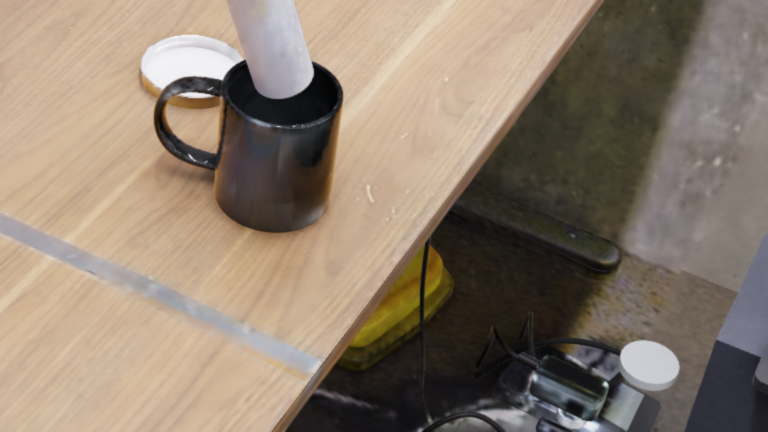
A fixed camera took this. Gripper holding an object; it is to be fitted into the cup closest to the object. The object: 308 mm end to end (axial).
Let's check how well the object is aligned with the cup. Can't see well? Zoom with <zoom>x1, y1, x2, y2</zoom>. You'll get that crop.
<zoom>190, 0, 400, 210</zoom>
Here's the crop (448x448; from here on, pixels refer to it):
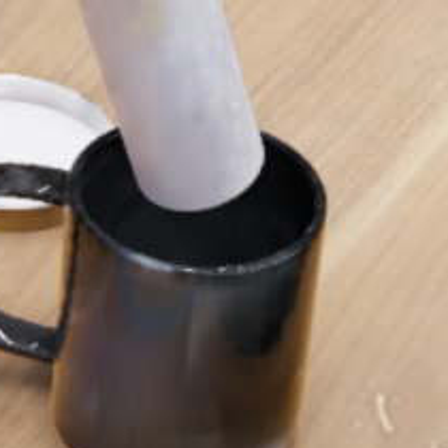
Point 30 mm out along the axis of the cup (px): [204, 121]
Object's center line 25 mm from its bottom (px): [184, 114]
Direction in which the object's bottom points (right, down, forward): [0.17, 0.65, 0.74]
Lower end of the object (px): [200, 165]
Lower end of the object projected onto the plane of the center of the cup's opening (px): [198, 190]
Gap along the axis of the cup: 10.8 mm
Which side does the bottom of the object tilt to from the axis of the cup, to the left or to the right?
Right
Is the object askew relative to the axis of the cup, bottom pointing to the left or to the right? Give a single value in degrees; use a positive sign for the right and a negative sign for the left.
17
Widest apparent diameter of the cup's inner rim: 243 px
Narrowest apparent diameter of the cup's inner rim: 145 px
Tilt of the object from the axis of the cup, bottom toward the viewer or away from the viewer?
Away
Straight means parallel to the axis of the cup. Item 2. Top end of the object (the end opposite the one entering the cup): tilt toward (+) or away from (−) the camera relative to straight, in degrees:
9°
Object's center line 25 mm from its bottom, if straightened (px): [206, 107]
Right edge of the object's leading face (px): [265, 158]
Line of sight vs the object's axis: 47°
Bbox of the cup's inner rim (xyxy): [76, 119, 318, 265]
